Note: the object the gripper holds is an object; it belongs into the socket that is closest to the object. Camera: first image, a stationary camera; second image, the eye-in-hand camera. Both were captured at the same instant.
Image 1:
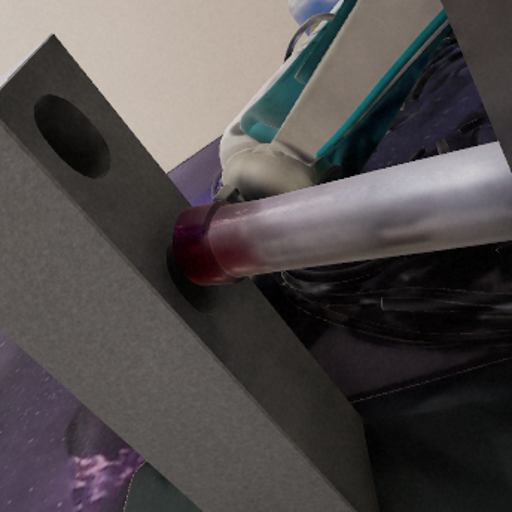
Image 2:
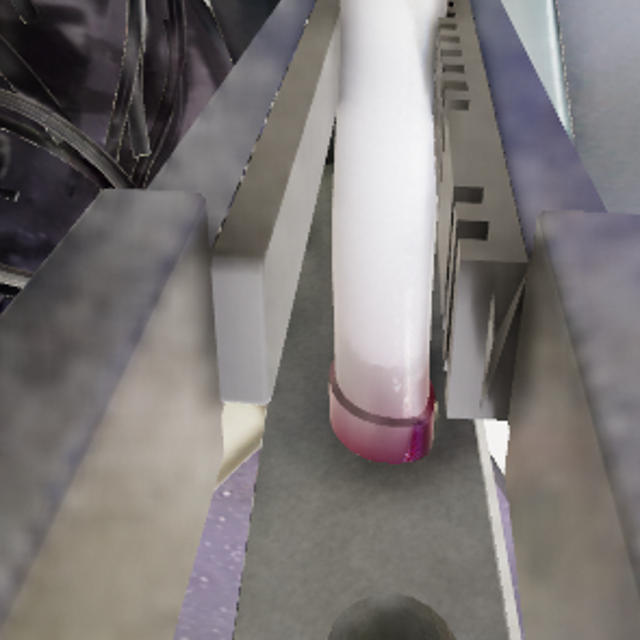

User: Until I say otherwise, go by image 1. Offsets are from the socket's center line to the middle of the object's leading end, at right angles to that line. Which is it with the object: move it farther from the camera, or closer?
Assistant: Move it farther from the camera, 3 mm.
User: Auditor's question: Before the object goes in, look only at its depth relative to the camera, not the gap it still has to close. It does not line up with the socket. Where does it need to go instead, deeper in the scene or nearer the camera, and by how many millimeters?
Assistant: Deeper in the scene, 3 mm
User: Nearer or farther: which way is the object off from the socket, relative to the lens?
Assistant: Nearer
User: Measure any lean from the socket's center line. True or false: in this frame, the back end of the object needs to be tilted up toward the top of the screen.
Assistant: True
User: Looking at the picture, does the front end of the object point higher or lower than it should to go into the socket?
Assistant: higher
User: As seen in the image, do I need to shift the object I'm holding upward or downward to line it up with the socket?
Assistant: downward
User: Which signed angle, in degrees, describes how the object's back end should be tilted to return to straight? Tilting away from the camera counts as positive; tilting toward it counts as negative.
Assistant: +8°
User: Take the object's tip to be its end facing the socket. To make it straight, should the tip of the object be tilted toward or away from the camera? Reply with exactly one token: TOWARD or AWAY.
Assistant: TOWARD
